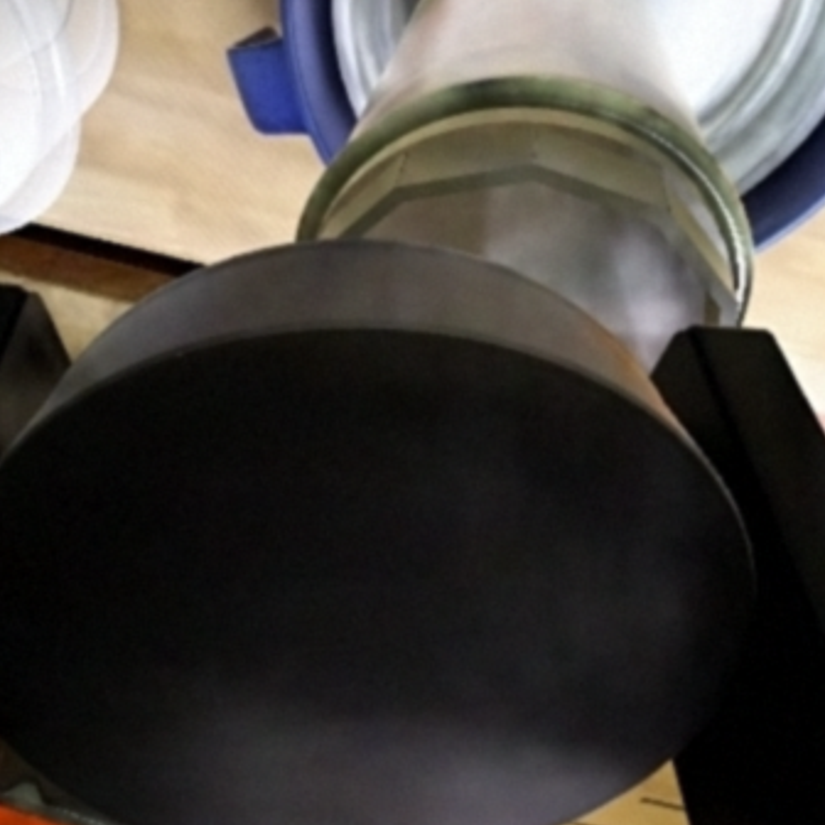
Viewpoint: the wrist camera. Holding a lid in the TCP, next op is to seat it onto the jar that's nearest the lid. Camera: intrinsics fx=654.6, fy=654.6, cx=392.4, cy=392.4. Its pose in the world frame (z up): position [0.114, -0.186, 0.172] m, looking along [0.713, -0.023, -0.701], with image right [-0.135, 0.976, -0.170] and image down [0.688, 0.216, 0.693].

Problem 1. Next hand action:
Swing the lid's rear end 11° to the left and 15° further from the camera, pivoting on its leading end. Shift the lid 10 mm to the right and 1 mm nearer to the camera. Then guide it straight on.
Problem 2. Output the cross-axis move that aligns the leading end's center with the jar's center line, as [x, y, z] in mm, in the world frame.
[-1.4, 9.8, 0.0]
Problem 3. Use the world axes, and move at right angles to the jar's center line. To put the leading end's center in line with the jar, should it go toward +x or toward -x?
-x
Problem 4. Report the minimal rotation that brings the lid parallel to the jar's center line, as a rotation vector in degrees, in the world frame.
[10, 16, 0]
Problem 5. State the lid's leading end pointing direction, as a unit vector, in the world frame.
[0.27, -0.16, -0.95]
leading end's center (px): [361, 544]
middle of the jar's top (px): [501, 371]
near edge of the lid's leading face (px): [369, 236]
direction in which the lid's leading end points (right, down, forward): [-0.04, -0.51, 0.86]
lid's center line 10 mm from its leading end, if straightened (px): [332, 668]
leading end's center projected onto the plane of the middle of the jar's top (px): [405, 360]
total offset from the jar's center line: 10 mm
